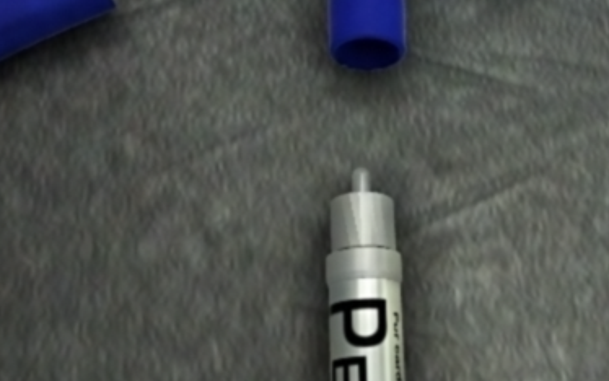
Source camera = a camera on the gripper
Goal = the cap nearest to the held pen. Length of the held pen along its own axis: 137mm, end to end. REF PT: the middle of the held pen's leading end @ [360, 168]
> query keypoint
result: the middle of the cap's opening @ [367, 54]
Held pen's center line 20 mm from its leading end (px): [363, 260]
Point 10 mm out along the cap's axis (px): [368, 96]
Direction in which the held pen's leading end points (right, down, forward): [-0.06, -0.95, 0.31]
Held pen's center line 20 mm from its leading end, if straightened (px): [362, 262]
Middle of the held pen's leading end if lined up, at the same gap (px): [370, 167]
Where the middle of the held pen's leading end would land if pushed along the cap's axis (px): [358, 54]
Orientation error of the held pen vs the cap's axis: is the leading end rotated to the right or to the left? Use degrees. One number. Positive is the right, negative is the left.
-1
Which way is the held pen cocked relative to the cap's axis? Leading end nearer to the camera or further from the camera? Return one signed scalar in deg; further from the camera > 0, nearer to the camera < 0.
3
